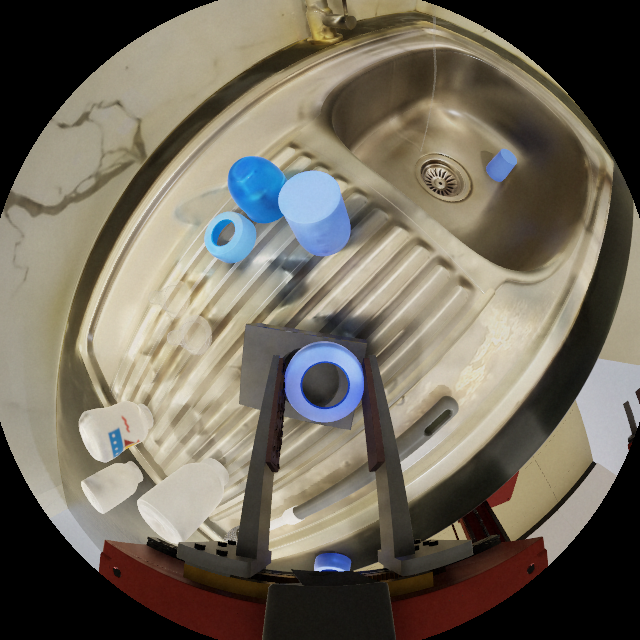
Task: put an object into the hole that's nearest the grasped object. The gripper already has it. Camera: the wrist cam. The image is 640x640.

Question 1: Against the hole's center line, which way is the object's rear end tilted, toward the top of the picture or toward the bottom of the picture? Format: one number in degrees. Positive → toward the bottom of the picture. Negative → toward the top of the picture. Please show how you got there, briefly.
Leading end at [323, 378]
20 mm back along its center line: [325, 385]
If it were straight, that would be at [317, 388]
The difference has a component of 3.5 px toward the top of the picture
At about 1.89 px/mm, that's 3.5 / 1.89 = 1.9 mm
Its rear end leans asin(1.9 / 20) = 5° that way, so its leading end points toward the bottom of the picture
Final answer: -5
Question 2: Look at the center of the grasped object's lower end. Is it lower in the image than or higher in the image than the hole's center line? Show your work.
Leading end at [323, 378], hole at [306, 379]
Gap along the axis ≈ 20.8 mm
Pushed straight in, it lands at [328, 370]
Its miss has a component of 9.8 px toward the top of the picture
Scale that way ≈ 1.42 px/mm
Offset = 9.8 / 1.42 = 6.9 mm
Final answer: Higher
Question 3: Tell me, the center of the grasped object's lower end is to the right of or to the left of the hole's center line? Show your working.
Leading end at [323, 378], hole at [306, 379]
Gap along the axis ≈ 20.8 mm
Pushed straight in, it lands at [328, 370]
Its miss has a component of 22.1 px right
Scale that way ≈ 1.45 px/mm
Offset = 22.1 / 1.45 = 15.2 mm
Final answer: Right
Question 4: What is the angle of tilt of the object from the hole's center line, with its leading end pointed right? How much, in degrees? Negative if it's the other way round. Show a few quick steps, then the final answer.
Leading end at [323, 378]
20 mm back along its center line: [325, 385]
If it were straight, that would be at [317, 388]
The difference has a component of 7.1 px right
At about 1.98 px/mm, that's 7.1 / 1.98 = 3.6 mm
Its rear end leans asin(3.6 / 20) = 10° that way, so its leading end points left
Final answer: -10
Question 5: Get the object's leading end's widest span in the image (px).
75 px
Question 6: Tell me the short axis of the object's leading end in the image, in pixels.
73 px
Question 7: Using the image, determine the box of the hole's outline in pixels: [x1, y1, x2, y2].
[275, 347, 339, 409]
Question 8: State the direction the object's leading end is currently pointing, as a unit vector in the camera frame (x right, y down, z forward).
[-0.01, 0.09, 1.00]
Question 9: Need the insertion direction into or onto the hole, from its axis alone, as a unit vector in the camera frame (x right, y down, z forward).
[0.17, -0.01, 0.99]
